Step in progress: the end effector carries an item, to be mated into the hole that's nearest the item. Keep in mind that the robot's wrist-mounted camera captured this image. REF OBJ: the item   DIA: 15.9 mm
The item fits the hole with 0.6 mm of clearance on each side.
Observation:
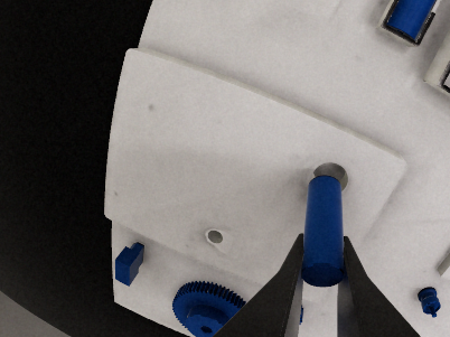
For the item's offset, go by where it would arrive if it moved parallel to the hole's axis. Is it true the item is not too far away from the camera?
No
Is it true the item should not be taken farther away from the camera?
Yes
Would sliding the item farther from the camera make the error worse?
Yes
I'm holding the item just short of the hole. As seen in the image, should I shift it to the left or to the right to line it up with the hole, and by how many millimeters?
To the right, 2.6 mm
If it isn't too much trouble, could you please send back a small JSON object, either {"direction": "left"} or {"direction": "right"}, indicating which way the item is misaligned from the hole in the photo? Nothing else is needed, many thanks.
{"direction": "left"}
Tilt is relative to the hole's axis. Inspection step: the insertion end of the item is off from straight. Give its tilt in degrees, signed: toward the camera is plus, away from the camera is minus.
14°
